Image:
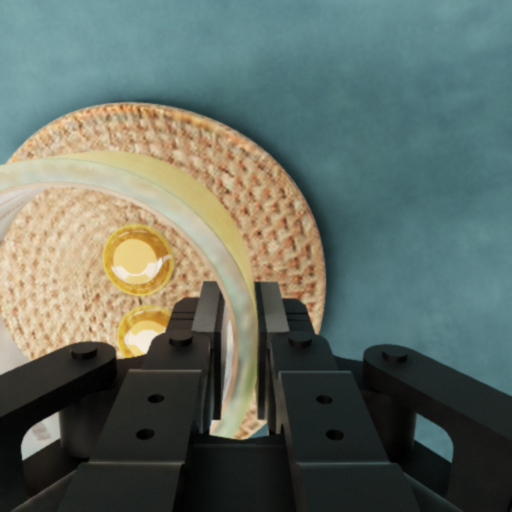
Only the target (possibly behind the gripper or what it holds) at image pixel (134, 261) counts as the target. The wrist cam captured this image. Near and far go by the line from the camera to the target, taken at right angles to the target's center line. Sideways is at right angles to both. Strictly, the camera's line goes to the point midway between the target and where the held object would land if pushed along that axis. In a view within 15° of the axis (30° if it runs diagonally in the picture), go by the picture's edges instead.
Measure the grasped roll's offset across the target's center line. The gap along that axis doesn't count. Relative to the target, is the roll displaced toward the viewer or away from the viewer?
Toward the viewer
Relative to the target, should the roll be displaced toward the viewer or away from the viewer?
Away from the viewer
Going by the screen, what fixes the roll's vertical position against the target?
Bring it higher
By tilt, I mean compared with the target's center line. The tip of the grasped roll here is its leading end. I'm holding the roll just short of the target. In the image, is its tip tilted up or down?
Up
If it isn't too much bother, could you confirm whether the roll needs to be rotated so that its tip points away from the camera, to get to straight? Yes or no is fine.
No
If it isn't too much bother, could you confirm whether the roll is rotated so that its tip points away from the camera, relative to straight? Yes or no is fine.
Yes
